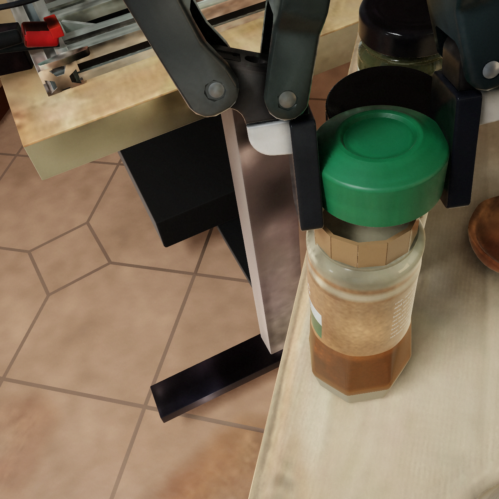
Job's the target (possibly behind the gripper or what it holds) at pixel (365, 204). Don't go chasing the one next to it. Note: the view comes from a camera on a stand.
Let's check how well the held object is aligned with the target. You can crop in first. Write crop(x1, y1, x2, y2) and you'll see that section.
crop(229, 110, 499, 380)
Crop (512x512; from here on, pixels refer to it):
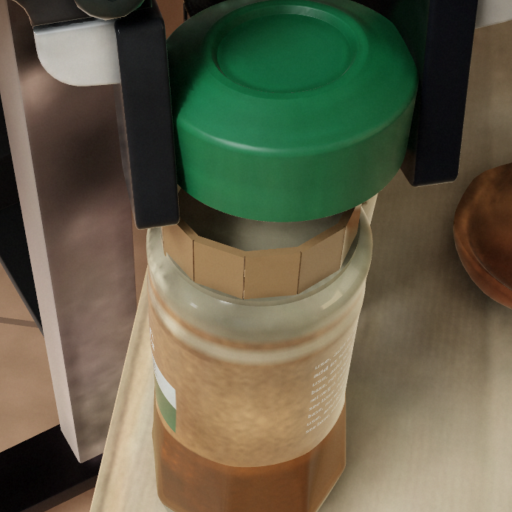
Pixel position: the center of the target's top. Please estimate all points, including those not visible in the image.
[258, 178]
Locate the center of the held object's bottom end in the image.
[280, 136]
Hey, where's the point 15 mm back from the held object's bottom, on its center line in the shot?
[283, 65]
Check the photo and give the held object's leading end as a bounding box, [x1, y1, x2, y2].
[159, 61, 407, 223]
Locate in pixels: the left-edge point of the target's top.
[156, 174]
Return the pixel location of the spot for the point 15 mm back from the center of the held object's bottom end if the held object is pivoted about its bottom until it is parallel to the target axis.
[284, 69]
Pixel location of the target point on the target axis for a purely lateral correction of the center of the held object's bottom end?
[259, 146]
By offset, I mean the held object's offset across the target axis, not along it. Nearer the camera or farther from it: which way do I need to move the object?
Nearer the camera.
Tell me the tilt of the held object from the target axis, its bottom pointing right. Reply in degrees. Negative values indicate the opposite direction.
+1
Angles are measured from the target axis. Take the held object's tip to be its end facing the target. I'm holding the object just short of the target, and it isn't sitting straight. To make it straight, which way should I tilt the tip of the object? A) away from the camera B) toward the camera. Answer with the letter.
A
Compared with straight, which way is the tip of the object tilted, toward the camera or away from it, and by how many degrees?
Toward the camera, 4°
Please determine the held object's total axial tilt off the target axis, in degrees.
4 degrees
